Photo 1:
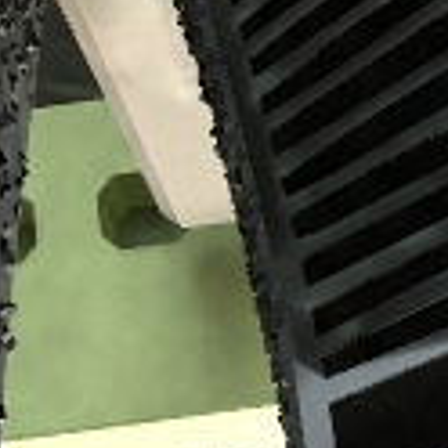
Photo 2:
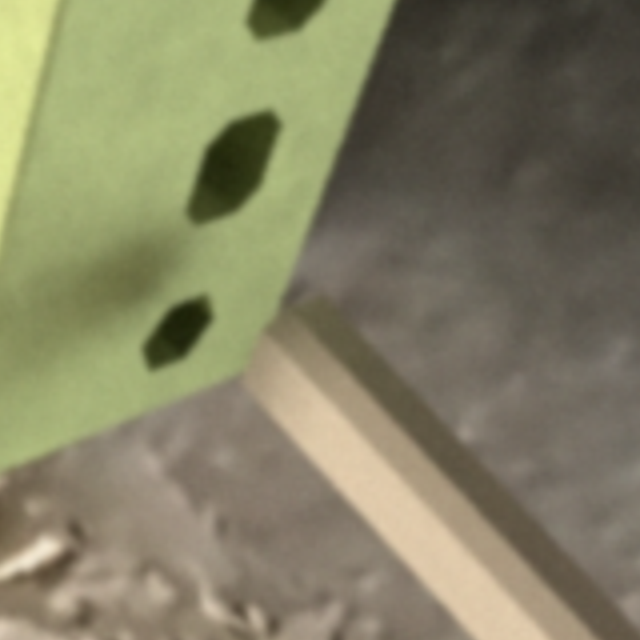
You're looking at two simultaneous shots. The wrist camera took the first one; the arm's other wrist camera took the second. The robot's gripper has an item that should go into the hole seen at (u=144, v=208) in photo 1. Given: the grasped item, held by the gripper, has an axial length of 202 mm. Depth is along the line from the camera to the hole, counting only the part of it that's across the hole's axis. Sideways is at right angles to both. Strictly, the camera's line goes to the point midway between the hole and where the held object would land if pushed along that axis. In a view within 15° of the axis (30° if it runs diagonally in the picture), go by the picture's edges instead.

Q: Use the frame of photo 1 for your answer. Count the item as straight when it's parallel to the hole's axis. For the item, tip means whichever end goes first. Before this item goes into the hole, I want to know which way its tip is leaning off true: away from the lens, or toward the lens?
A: Away from the lens
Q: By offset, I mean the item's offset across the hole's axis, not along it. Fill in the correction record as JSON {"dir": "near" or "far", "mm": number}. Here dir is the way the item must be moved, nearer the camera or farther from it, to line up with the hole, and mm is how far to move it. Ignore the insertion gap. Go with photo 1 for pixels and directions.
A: {"dir": "far", "mm": 5}
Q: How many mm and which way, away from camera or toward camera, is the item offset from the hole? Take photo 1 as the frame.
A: 5 mm toward the camera.
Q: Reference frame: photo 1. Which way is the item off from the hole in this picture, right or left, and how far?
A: Right, 7 mm
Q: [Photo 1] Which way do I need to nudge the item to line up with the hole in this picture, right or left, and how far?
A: Left, 7 mm
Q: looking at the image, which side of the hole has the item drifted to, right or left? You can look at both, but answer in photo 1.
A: right
